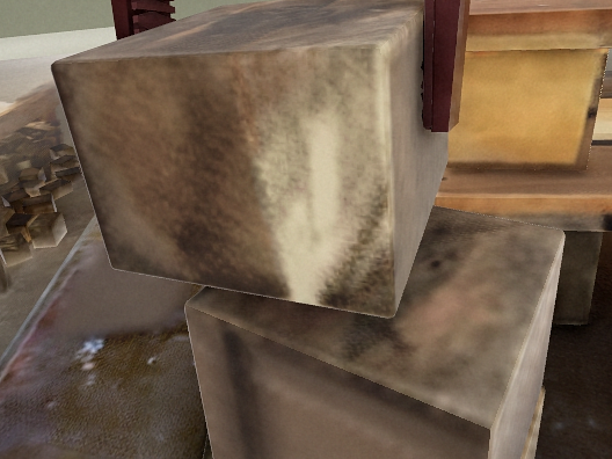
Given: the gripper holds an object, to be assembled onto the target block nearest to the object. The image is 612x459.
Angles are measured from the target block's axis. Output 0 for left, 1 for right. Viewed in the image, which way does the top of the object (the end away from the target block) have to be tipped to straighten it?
1
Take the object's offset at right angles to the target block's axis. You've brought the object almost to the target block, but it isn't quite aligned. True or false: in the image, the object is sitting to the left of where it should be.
True
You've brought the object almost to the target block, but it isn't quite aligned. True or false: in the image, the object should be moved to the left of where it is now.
False
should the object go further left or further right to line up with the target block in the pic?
further right
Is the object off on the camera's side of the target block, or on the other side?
the other side
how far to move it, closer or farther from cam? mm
closer, 21 mm
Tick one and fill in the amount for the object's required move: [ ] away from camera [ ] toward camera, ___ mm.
Toward camera, 21 mm
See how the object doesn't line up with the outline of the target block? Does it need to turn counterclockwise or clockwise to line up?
clockwise
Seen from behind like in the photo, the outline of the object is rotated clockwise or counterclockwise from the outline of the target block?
counterclockwise
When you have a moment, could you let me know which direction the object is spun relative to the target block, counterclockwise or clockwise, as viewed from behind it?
Counterclockwise
